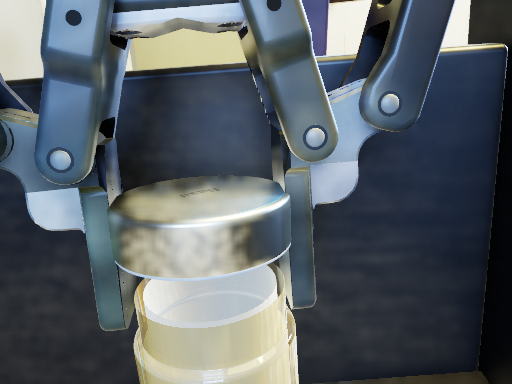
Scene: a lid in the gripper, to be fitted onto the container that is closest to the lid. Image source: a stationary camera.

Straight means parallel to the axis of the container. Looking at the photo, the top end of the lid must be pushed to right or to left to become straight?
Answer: left
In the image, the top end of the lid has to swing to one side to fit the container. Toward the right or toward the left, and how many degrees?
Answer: Toward the left, 2°
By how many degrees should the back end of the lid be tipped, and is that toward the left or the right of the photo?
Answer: 2°, toward the left.
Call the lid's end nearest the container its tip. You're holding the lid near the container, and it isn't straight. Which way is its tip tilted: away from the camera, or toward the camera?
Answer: toward
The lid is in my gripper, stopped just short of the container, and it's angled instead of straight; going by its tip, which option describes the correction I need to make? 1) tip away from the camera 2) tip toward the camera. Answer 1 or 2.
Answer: 1
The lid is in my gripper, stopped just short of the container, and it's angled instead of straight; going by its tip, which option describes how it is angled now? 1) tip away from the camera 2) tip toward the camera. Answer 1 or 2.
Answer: 2
